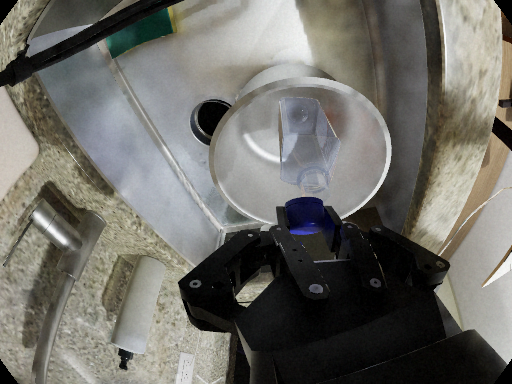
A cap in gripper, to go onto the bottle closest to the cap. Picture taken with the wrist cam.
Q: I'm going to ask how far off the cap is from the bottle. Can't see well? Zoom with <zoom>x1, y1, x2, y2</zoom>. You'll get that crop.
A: <zoom>240, 140, 350, 250</zoom>
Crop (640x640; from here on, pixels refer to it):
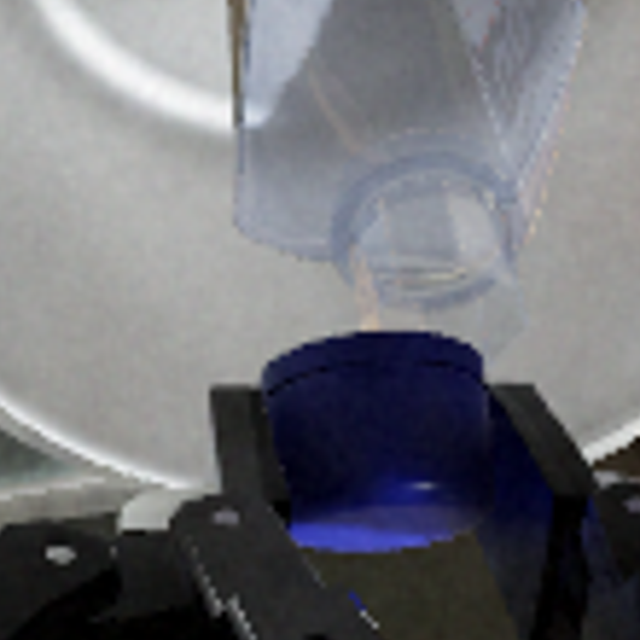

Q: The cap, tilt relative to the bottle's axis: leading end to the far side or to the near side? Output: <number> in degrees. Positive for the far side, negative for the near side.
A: -21

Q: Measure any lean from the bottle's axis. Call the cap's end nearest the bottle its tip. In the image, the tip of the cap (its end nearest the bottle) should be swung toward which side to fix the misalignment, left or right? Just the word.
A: left

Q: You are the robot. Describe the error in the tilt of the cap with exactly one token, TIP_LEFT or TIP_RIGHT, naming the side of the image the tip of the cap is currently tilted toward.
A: TIP_RIGHT

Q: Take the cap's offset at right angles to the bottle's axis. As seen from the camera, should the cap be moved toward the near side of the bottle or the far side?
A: far

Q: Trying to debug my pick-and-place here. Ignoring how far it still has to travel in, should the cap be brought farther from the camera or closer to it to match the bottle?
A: Farther
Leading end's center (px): [371, 375]
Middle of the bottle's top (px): [447, 326]
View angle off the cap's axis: 69°
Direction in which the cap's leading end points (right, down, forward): [0.01, -0.91, 0.42]
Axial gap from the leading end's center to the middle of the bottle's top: 11.6 mm
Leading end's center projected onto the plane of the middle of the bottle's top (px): [363, 316]
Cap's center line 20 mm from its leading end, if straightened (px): [385, 490]
